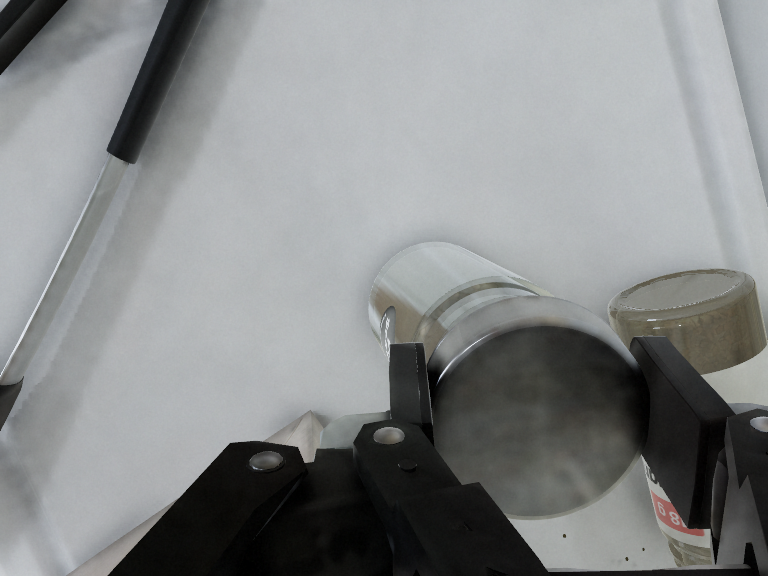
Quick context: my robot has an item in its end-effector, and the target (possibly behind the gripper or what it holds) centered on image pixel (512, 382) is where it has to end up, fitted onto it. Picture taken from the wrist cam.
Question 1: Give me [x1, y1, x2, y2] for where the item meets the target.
[280, 226, 630, 576]
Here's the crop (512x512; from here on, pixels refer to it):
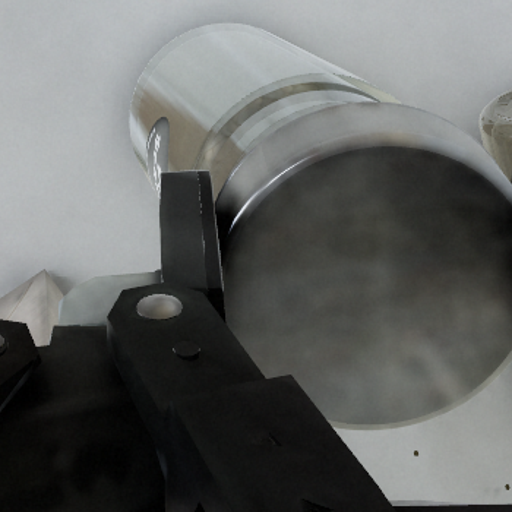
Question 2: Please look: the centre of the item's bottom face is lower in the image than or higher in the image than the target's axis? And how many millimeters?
0.2 mm lower
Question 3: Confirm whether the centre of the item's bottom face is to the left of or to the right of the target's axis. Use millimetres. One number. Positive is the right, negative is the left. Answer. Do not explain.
0.3
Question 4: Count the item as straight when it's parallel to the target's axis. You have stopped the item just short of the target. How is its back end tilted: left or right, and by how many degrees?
Left, 7°
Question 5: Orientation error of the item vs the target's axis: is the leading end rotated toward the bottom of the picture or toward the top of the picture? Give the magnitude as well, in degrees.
9° up
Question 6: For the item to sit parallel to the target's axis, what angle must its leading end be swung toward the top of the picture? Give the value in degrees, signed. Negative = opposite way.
-9
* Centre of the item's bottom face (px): (361, 247)
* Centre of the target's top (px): (339, 228)
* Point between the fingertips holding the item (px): (357, 226)
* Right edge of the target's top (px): (463, 223)
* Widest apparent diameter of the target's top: 259 px
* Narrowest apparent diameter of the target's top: 239 px
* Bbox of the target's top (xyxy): [213, 102, 462, 350]
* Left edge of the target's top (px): (212, 233)
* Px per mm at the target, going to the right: 6.4
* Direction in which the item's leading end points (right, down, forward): [-0.01, -0.32, 0.95]
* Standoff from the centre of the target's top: 9.4 mm
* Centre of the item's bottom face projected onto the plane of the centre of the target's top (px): (341, 229)
